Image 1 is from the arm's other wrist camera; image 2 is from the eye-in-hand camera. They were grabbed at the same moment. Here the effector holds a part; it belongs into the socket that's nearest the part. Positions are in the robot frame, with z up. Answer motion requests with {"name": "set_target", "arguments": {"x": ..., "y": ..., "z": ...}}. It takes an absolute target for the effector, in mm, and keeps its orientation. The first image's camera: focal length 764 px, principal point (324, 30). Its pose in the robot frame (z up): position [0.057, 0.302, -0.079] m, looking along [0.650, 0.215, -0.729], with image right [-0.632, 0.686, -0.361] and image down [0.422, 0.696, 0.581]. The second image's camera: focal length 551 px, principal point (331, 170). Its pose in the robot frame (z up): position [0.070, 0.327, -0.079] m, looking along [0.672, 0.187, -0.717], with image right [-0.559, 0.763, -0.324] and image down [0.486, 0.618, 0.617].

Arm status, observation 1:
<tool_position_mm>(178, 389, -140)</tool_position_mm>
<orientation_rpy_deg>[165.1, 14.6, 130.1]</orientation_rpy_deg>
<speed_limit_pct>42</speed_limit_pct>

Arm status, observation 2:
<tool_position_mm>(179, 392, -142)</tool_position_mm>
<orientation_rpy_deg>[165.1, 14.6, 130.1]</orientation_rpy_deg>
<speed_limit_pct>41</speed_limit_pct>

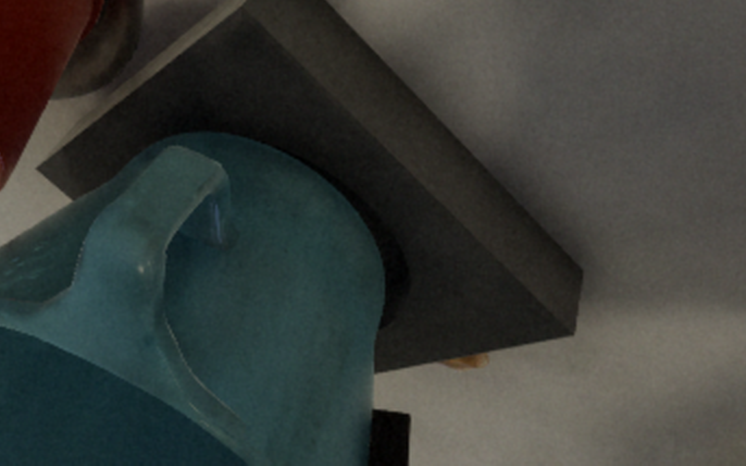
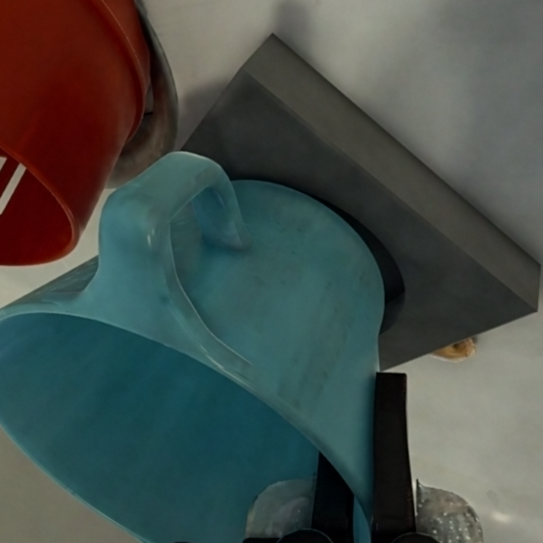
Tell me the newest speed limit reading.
41%
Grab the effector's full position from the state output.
(179, 392, -142)
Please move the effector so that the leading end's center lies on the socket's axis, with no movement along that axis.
{"name": "set_target", "arguments": {"x": 182, "y": 397, "z": -142}}
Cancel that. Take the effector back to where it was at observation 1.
{"name": "set_target", "arguments": {"x": 178, "y": 389, "z": -140}}
